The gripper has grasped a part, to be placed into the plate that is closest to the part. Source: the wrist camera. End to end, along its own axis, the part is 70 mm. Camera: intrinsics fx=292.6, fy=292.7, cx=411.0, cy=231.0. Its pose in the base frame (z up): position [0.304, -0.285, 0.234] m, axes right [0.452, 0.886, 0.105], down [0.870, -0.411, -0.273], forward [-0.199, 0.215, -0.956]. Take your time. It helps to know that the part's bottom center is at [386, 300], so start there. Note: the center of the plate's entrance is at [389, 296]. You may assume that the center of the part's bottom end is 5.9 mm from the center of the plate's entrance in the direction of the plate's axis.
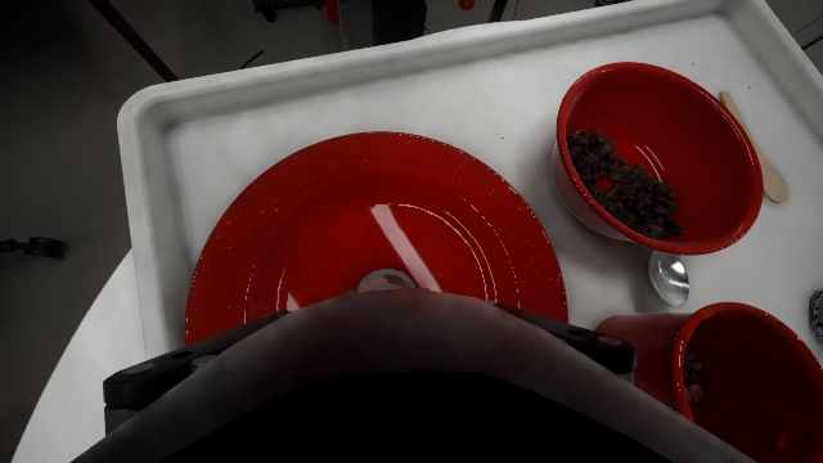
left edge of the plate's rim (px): [252, 295]
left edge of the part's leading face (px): [354, 300]
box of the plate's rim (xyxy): [252, 178, 514, 447]
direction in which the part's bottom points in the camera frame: [-0.10, 0.00, 1.00]
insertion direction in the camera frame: [-0.10, 0.27, 0.96]
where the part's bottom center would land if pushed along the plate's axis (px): [386, 301]
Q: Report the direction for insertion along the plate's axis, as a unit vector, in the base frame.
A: [0.00, 0.00, -1.00]
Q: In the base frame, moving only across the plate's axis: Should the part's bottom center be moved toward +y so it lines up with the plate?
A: yes
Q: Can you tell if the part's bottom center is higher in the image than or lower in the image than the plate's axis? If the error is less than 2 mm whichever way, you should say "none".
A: lower
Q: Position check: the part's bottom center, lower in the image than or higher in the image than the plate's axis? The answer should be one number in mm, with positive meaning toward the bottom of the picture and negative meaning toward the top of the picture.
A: 3.5
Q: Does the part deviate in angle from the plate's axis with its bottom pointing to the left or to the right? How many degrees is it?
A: Unclear from this view: probably between 8° left and 61° right. A closer look or another angle would help.
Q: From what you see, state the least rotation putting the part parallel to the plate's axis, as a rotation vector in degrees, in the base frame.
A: [-8, -14, 0]
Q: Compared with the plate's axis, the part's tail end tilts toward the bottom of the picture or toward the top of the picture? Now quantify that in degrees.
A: Can't tell exactly from this view: somewhere between 1° up and 67° down. A closer look or another angle would help.
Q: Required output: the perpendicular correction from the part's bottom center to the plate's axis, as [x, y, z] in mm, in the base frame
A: [-2.2, 3.4, 0.0]
